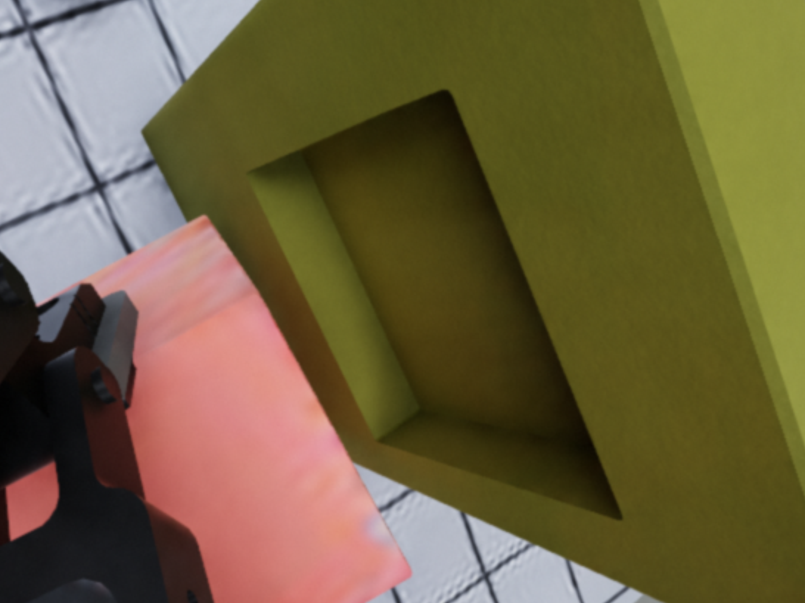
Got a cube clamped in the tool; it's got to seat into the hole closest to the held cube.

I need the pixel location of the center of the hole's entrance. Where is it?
[398, 317]
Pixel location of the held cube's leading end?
[299, 375]
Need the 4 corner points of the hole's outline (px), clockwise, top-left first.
[245, 173], [444, 77], [630, 534], [374, 440]
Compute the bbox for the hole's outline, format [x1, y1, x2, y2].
[245, 77, 630, 534]
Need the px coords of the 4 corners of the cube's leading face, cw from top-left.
[205, 213], [258, 283], [420, 584], [320, 424]
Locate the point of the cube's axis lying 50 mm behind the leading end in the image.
[108, 481]
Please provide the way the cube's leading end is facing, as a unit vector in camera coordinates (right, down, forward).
[0.87, -0.49, -0.01]
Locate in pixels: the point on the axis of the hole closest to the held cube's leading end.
[345, 352]
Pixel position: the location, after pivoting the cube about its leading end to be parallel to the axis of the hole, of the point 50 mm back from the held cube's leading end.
[107, 499]
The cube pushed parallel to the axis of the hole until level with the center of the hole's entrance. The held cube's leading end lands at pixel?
[344, 346]
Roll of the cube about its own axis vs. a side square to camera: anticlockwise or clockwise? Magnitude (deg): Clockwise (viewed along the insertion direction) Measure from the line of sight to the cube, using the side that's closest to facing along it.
Clockwise, 27°
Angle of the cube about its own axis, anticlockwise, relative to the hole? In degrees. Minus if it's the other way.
-9
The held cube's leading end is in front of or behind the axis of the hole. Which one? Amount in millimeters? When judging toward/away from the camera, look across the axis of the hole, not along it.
Behind, 29.2 mm
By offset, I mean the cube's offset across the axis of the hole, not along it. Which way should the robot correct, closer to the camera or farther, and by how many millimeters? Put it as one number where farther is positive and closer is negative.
-29.2 mm
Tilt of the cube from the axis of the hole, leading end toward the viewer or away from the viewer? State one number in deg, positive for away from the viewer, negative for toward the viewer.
-17
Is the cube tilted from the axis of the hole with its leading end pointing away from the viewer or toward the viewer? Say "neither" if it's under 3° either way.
Toward
